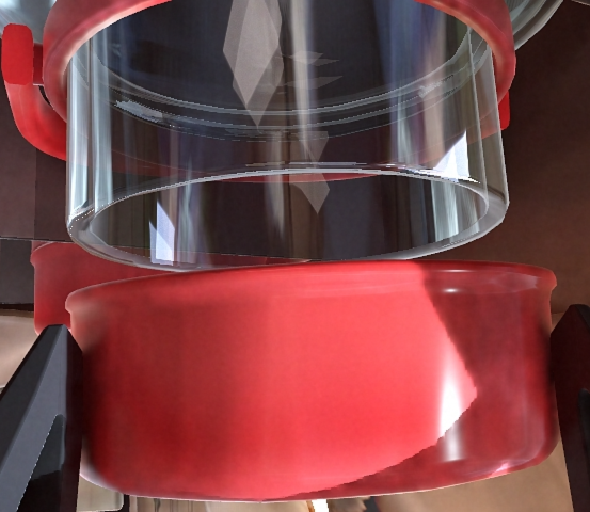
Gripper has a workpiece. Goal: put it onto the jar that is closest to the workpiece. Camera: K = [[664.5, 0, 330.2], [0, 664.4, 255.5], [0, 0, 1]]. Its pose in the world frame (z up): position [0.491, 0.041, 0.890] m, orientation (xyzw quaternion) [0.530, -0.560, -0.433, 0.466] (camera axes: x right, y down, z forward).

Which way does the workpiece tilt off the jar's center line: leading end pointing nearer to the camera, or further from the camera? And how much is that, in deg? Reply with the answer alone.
3° nearer
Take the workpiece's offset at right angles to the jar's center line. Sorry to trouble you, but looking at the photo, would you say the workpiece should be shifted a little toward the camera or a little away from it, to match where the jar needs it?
toward
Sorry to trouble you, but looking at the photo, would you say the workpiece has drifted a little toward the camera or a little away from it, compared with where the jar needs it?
away
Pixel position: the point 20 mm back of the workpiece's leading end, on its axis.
(317, 377)
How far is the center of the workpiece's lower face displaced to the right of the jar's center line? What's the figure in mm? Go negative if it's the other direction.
4.1
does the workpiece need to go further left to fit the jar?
yes
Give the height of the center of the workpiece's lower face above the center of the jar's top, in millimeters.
12.5
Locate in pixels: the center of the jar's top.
(293, 237)
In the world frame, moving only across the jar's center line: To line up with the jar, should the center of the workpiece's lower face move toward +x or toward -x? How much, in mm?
5.1 mm +x
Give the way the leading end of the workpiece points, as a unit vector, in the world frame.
[0.05, -0.01, -1.00]
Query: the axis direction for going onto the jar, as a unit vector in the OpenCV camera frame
[-0.06, -0.98, 0.19]
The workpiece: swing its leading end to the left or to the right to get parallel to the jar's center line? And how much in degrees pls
1° left
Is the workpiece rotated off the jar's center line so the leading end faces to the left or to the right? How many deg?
1° right
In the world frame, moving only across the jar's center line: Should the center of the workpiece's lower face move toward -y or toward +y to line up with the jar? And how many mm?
3.9 mm +y
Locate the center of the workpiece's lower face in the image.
(313, 292)
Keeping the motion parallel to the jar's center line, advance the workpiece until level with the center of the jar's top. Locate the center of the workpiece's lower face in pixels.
(310, 241)
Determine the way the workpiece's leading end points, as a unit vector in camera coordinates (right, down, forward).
[-0.05, -0.99, 0.14]
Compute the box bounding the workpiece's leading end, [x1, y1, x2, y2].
[65, 258, 554, 310]
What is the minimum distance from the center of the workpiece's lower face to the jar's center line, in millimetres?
6.5
